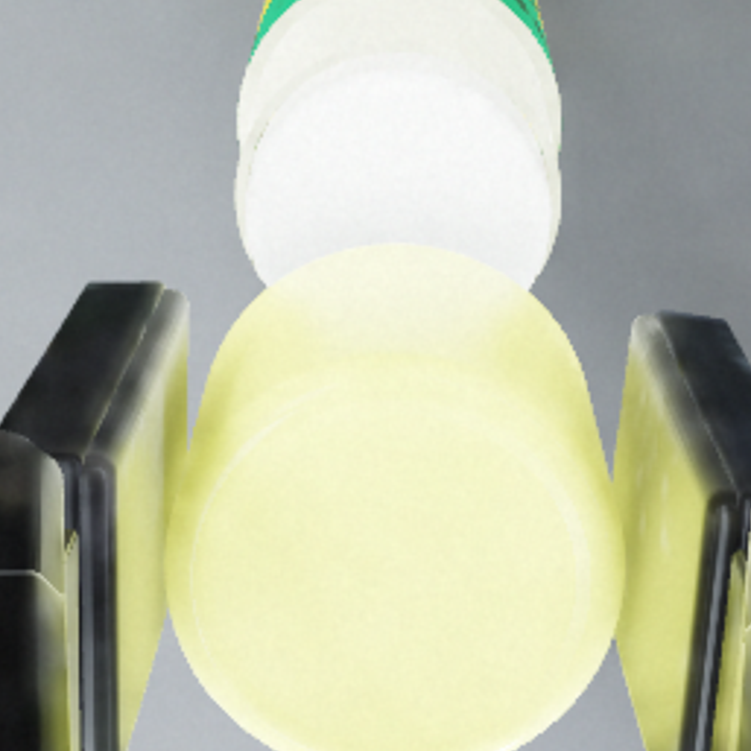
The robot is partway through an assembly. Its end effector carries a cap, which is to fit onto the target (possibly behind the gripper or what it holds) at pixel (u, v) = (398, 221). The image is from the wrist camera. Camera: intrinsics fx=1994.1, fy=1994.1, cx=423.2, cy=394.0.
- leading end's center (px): [396, 431]
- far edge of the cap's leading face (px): [393, 609]
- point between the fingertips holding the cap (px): [400, 427]
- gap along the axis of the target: 10 mm
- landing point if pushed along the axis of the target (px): [397, 380]
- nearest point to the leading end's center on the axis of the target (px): [397, 265]

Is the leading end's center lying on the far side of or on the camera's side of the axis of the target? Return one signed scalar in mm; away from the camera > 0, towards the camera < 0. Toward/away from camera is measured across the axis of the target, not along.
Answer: 14

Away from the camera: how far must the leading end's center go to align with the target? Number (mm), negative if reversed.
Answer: -14

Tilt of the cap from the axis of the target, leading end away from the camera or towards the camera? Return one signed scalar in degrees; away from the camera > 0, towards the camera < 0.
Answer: 6

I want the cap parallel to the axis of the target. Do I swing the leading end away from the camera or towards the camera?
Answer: towards
